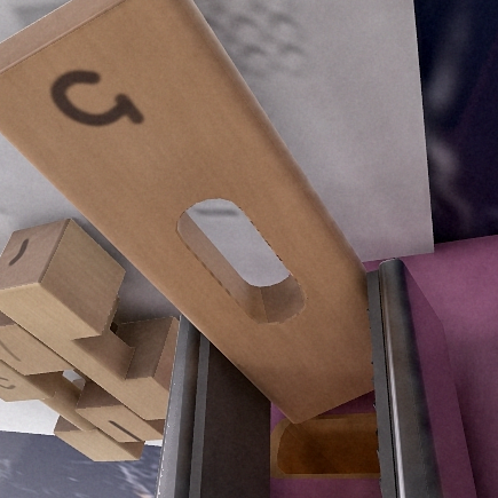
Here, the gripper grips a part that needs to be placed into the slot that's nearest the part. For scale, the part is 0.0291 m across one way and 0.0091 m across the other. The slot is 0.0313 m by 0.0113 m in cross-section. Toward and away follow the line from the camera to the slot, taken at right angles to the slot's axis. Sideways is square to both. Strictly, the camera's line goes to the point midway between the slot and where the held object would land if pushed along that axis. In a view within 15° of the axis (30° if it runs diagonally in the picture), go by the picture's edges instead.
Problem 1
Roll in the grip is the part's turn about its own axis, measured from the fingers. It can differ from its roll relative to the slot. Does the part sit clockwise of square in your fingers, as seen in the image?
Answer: No
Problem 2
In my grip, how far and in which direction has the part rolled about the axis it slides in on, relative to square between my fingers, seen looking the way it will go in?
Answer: 14.6° counterclockwise
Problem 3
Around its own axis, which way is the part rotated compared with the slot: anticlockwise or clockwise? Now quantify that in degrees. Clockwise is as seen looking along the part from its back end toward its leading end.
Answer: Anticlockwise, 23.0 degrees
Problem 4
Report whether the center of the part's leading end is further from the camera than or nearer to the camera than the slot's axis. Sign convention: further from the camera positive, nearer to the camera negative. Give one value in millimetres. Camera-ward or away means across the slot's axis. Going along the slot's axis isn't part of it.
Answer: 10
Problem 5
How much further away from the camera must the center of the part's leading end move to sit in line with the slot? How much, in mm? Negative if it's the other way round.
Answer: -10
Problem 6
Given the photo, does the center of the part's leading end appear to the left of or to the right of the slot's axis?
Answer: Right
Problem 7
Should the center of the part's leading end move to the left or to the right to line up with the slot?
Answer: Left
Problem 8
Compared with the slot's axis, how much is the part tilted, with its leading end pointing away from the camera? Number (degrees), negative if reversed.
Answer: 1.1
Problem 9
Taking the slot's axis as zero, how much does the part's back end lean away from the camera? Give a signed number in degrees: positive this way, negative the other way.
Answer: -1.1
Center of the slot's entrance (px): [350, 445]
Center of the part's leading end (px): [350, 380]
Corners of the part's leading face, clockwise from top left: [282, 391], [410, 333], [424, 369], [290, 429]
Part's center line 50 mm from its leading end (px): [227, 228]
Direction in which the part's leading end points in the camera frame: [0.43, 0.59, 0.69]
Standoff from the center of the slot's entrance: 2 mm
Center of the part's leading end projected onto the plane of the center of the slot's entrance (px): [354, 385]
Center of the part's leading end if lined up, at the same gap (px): [346, 440]
